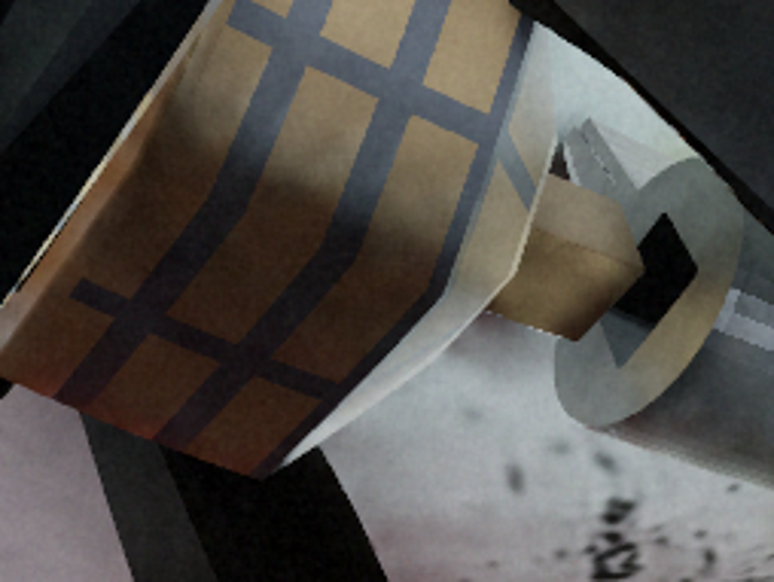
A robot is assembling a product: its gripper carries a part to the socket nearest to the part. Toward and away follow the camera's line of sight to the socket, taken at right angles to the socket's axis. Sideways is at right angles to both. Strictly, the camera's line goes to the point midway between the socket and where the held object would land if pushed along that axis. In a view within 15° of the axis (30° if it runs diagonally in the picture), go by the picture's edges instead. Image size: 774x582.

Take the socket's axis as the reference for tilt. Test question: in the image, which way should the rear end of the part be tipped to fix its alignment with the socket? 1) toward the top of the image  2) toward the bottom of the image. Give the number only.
1
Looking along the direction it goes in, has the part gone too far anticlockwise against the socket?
No
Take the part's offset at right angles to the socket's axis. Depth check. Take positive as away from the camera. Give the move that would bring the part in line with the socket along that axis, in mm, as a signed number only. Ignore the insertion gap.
-2.3
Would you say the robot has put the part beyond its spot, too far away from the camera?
Yes
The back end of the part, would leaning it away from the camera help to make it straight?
Yes
